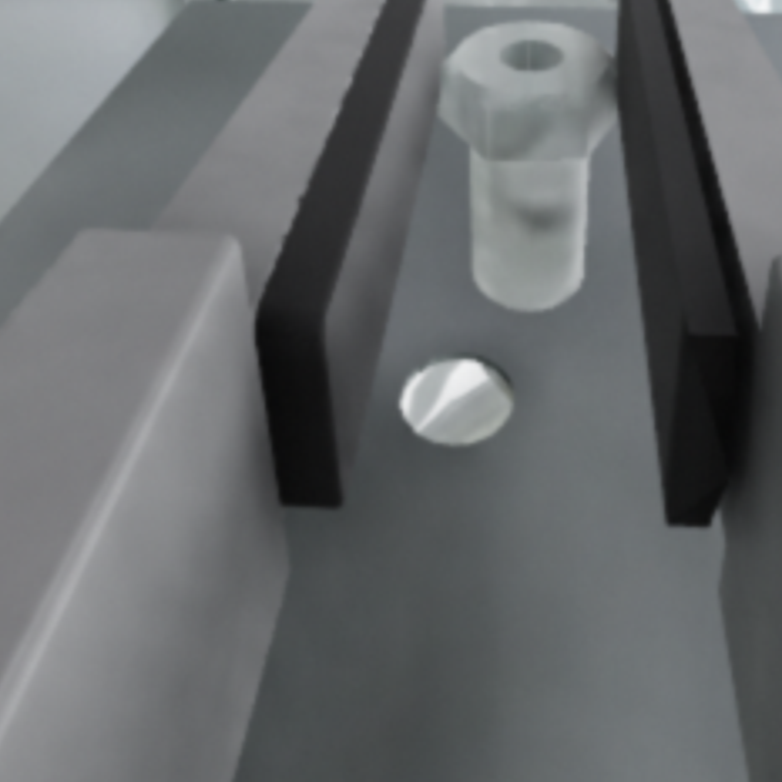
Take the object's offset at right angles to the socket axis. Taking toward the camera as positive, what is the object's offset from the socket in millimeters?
-5 mm
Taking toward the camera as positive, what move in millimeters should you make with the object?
5 mm
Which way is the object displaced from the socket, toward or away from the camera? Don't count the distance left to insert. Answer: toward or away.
away
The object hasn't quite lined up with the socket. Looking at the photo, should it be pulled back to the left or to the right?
It should be pulled back to the left.
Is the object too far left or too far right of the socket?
right
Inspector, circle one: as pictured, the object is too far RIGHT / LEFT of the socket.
Right
